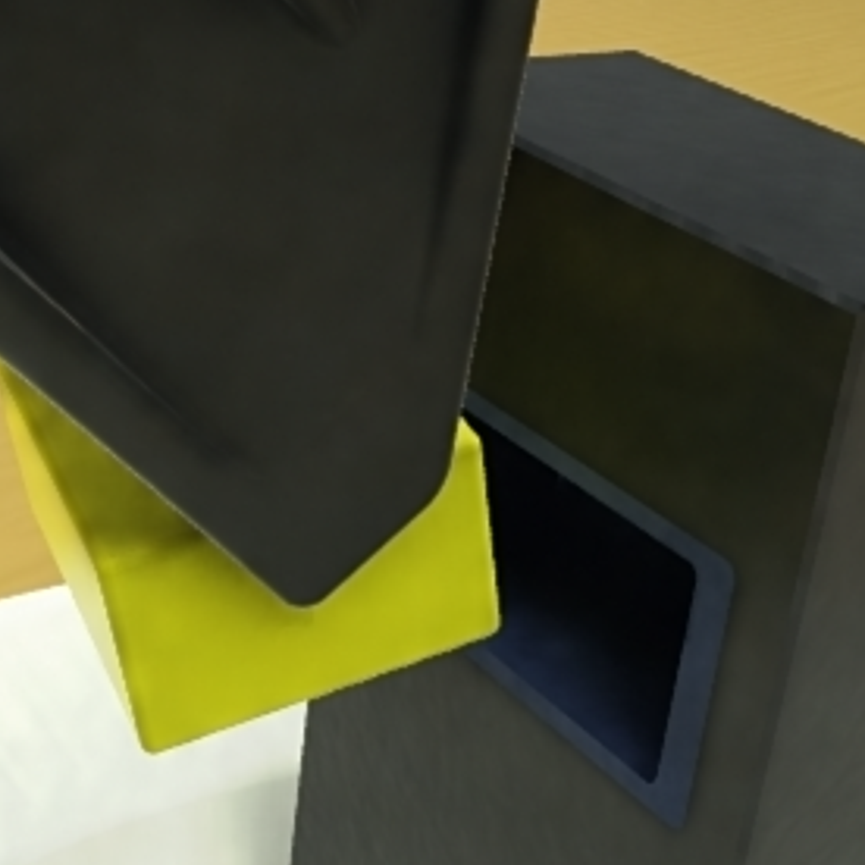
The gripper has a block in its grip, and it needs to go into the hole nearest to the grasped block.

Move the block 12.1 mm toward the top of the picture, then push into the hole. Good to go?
Not yet. That move goes the wrong way. Tilt the block's back end 7 deg toward the top of the picture and 18 deg toward the viewer, pivoting on its leading end. Twist it 3 deg anticlockwise, as seen from its back end. Shift the block 12.1 mm toward the bottom of the picture. Then guide it straight in.
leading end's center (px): (401, 421)
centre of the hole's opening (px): (531, 571)
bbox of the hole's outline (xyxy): [396, 378, 698, 788]
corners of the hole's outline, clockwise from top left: (420, 378), (698, 568), (654, 788), (396, 574)
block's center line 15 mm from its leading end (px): (198, 488)
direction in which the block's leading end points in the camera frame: [0.93, -0.31, 0.20]
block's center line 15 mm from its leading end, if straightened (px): (211, 454)
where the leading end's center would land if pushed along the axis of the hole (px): (495, 405)
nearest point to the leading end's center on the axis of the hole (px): (438, 592)
